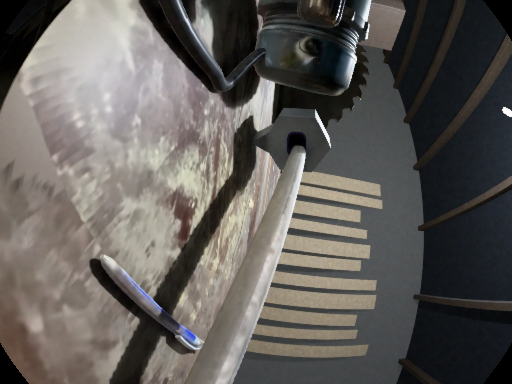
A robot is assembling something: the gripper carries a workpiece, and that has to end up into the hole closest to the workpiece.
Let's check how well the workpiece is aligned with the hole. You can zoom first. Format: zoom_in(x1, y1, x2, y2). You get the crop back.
zoom_in(230, 110, 330, 210)
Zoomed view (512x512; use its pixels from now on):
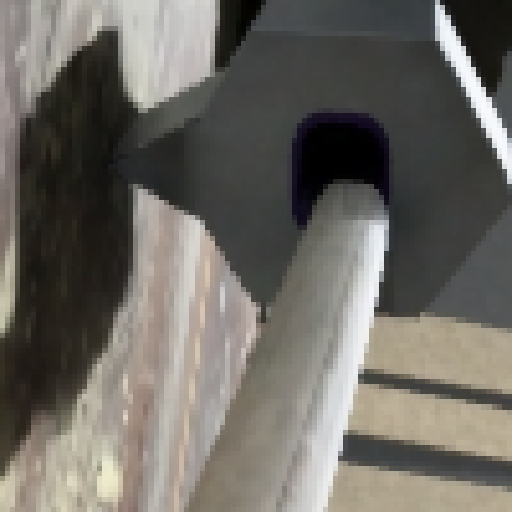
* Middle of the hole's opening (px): (340, 180)
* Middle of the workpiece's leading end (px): (351, 230)
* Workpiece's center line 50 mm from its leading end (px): (314, 344)
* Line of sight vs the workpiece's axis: 27 degrees
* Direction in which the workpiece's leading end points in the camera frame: [0.31, -0.59, 0.75]
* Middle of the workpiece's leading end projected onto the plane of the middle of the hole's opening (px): (352, 226)
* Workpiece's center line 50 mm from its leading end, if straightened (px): (331, 343)
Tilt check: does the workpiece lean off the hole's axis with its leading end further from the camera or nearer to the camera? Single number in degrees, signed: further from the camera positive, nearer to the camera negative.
-1
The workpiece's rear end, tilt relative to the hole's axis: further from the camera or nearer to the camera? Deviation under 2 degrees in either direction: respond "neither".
neither
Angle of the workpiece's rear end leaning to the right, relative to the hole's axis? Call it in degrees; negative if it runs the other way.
-4
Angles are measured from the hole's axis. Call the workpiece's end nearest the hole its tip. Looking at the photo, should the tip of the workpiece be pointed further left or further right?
It should be pointed further left.
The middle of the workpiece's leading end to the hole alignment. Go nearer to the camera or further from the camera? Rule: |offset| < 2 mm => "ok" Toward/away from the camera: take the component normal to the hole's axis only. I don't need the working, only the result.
Nearer
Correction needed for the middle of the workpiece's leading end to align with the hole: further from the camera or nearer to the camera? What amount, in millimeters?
Nearer, 10.8 mm
